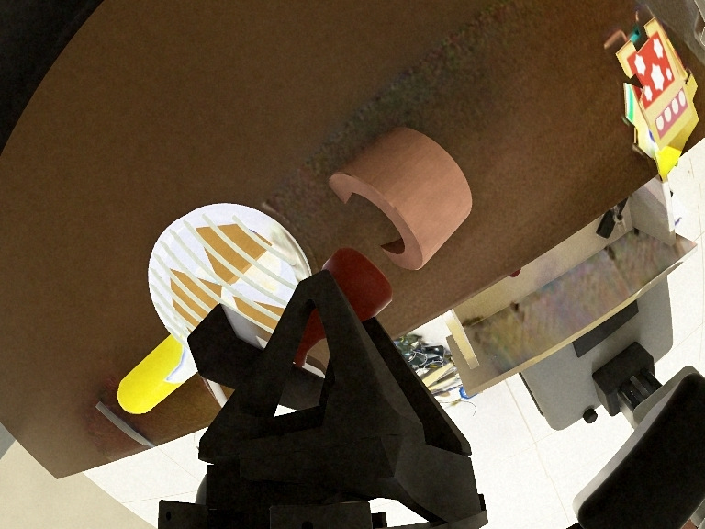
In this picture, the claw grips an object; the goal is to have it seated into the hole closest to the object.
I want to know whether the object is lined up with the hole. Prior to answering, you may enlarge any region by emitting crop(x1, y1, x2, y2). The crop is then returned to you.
crop(220, 120, 470, 370)
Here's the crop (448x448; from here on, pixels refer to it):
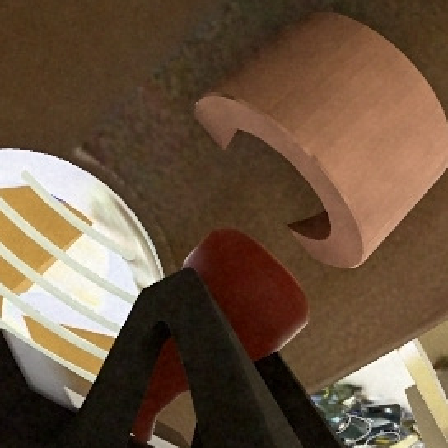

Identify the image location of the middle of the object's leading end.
(274, 261)

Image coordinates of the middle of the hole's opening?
(274, 186)

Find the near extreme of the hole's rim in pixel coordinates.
(292, 164)

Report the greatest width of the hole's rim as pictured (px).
148 px

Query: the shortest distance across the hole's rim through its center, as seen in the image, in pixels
50 px

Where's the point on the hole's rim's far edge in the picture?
(260, 204)

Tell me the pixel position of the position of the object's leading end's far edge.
(269, 263)

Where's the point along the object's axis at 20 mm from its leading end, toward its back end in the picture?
(215, 321)

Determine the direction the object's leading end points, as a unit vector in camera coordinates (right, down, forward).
[0.70, -0.71, 0.06]

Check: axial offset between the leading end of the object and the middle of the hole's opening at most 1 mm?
no

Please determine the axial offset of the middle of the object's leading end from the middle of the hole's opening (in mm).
11.4 mm

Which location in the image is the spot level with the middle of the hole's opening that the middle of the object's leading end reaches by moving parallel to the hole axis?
(306, 229)

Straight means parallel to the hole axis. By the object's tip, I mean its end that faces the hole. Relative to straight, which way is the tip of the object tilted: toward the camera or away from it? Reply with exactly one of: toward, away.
toward

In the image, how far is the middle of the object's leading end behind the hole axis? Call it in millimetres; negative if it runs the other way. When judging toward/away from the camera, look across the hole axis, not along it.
6.0

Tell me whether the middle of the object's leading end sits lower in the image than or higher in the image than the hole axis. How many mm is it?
lower, 12.6 mm

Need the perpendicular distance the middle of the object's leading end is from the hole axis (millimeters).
14.0 mm
